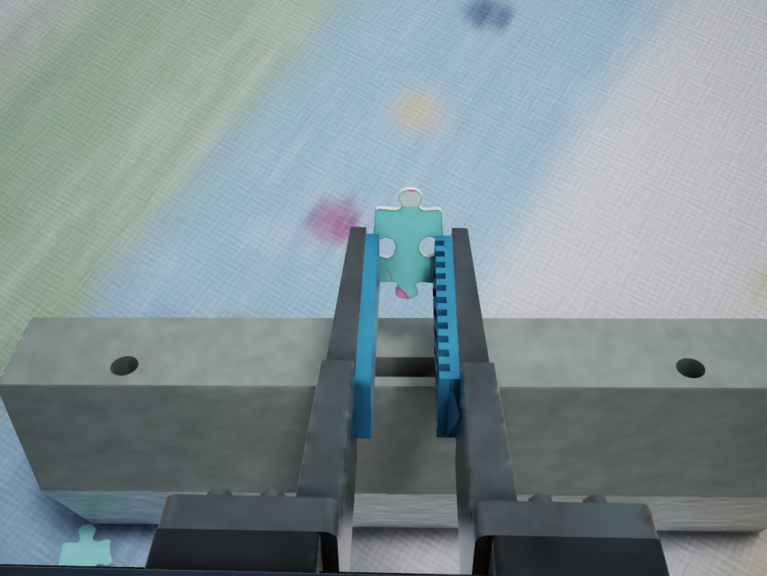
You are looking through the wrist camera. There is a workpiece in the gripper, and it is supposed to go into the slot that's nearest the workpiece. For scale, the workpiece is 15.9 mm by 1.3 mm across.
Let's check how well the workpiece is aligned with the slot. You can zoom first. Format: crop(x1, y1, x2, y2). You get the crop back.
crop(300, 130, 580, 410)
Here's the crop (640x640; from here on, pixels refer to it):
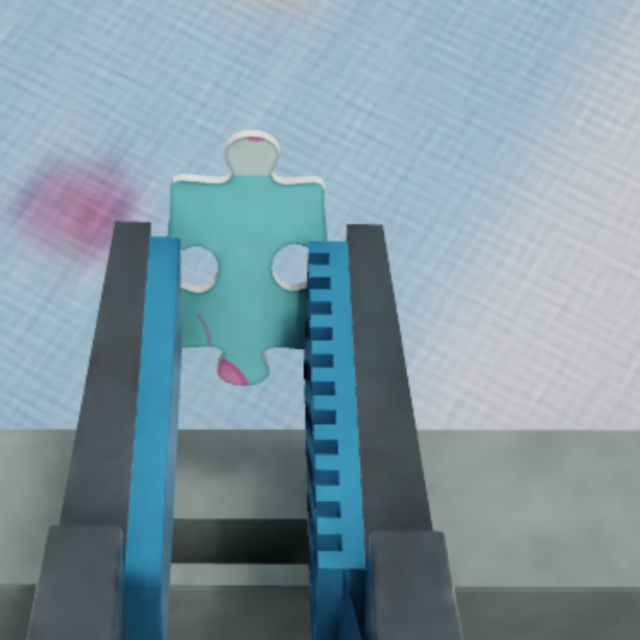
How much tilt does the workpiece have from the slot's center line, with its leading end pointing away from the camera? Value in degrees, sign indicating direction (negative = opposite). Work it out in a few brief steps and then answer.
Leading end at (243, 382)
20 mm back along its center line: (247, 216)
If it were straight, that would be at (241, 226)
The difference has a component of 9.8 px further from the camera
At about 5.87 px/mm, that's 9.8 / 5.87 = 1.7 mm
Its rear end leans asin(1.7 / 20) = 5° that way, so its leading end points nearer to the camera
Answer: -5
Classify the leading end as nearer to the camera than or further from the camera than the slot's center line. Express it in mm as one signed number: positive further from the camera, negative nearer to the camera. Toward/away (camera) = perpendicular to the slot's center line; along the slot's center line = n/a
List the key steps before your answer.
Leading end at (243, 382), slot at (237, 541)
Gap along the axis ≈ 18.2 mm
Pushed straight in, it lands at (244, 509)
Its miss has a component of 31.3 px further from the camera
Scale that way ≈ 6.36 px/mm
Offset = 31.3 / 6.36 = 4.9 mm
Answer: 4.9
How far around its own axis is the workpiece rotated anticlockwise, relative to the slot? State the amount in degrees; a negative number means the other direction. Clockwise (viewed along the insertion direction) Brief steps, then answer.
Across its leading end, its midline runs from (217, 382) to (268, 383)
Matched to the slot, that would run from (217, 382) to (268, 383)
So it's rolled about 0°
Answer: 0
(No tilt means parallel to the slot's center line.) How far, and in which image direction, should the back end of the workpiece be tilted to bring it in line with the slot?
2° to the left
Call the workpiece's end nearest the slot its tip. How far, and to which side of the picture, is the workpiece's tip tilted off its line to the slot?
2° to the left
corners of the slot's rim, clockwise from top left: (139, 518), (336, 519), (338, 564), (135, 563)
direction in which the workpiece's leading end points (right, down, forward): [0.00, 0.83, 0.56]
